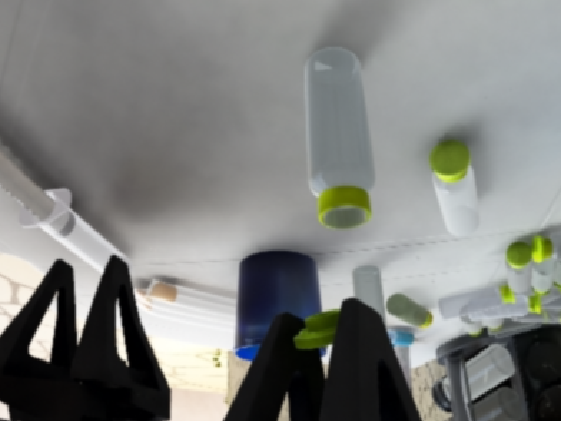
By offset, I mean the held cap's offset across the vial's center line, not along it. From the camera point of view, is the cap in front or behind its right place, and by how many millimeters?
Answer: Behind, 4 mm
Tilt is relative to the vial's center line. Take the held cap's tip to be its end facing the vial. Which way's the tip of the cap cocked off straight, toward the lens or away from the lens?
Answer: Toward
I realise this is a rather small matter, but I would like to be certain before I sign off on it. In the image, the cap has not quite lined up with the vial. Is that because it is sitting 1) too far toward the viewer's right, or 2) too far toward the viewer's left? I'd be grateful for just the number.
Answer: 2
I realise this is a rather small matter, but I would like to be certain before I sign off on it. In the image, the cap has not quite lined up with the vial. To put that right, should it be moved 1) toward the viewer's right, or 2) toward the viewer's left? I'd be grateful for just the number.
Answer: 1
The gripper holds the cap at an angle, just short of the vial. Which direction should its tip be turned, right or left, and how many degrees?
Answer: Right, 11 degrees
